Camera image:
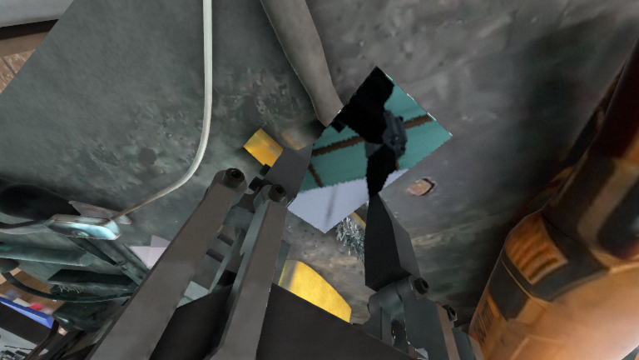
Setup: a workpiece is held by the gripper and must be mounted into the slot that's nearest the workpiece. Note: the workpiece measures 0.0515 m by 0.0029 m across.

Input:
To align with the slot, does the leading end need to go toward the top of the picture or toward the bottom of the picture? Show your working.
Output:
Leading end at (298, 215), slot at (231, 264)
Gap along the axis ≈ 109.8 mm
Pushed straight in, it lands at (232, 267)
Its miss has a component of 2.8 px toward the bottom of the picture
Scale that way ≈ 0.97 px/mm
Offset = 2.8 / 0.97 = 2.9 mm
Final answer: up
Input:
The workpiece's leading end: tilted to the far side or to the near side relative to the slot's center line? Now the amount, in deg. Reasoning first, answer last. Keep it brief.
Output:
Leading end at (298, 215)
50 mm back along its center line: (339, 176)
If it were straight, that would be at (345, 178)
The difference has a component of 3.5 px to the near side
At about 0.61 px/mm, that's 3.5 / 0.61 = 5.7 mm
Its back end leans asin(5.7 / 50) = 7° that way, so its leading end points to the far side
Final answer: 7 deg to the far side
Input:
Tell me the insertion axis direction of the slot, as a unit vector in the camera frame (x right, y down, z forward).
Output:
[-0.67, 0.57, 0.48]
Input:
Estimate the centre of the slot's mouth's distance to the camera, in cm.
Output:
24.8 cm
